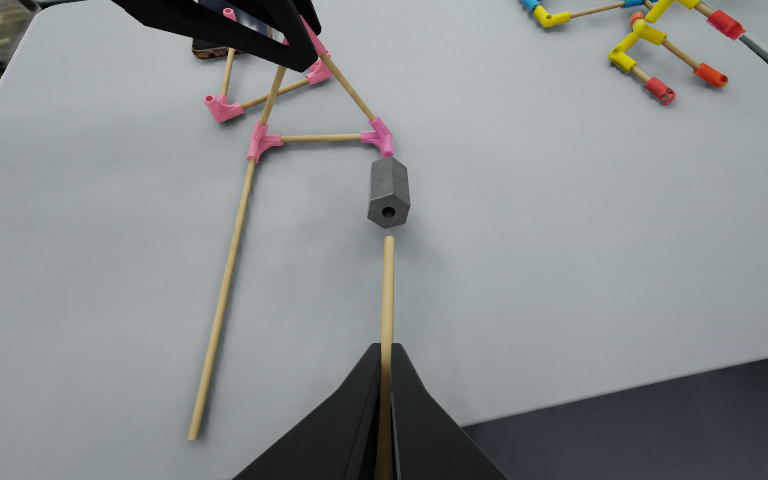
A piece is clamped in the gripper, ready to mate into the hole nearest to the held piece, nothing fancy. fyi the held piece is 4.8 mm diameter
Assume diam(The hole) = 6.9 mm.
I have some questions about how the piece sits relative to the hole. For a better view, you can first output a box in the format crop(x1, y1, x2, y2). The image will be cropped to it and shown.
crop(320, 180, 440, 300)
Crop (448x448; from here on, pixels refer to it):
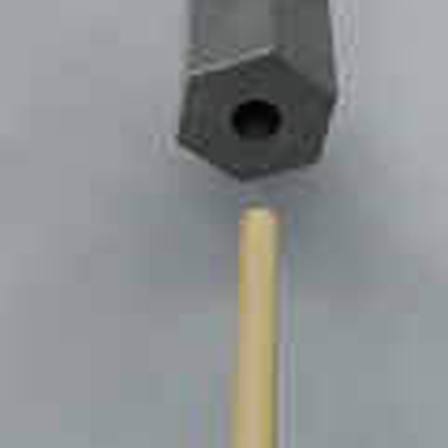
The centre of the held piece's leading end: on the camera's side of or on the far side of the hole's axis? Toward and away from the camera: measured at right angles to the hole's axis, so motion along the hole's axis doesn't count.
Far side
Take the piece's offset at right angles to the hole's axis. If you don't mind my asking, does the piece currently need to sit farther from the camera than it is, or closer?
closer
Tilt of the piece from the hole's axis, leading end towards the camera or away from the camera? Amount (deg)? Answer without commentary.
0°
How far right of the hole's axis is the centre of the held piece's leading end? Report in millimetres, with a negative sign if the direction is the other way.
0.2
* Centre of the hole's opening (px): (255, 120)
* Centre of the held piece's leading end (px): (259, 220)
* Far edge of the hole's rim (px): (256, 140)
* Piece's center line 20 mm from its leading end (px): (256, 338)
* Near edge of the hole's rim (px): (255, 100)
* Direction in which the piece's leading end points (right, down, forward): [0.03, -0.68, 0.73]
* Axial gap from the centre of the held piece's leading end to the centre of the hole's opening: 16.5 mm
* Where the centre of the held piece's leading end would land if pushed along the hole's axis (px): (258, 138)
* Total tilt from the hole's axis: 2°
